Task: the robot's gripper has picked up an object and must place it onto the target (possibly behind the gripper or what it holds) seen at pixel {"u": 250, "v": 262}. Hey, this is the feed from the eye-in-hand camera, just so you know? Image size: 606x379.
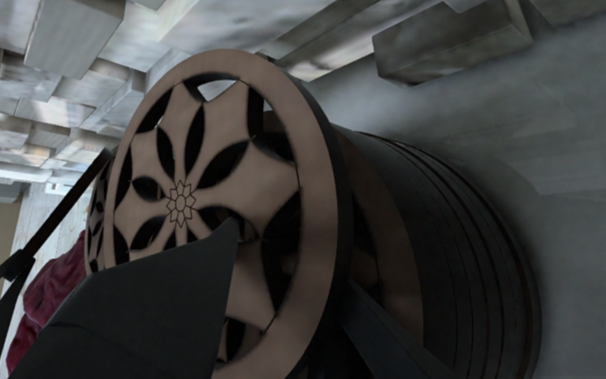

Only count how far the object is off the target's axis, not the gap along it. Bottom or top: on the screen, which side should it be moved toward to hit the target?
bottom
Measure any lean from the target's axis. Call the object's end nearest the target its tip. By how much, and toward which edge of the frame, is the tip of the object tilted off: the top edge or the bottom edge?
2° toward the top edge
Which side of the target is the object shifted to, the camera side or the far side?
The far side, 8 mm.
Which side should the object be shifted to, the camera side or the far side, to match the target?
The camera side, 8 mm.
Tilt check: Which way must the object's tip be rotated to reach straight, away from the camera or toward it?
The tip must be rotated 9° toward the camera.
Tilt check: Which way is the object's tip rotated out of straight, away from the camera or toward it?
The tip is rotated 9° away from the camera.
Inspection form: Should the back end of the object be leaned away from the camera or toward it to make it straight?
The back end should be leaned 9° away from the camera.
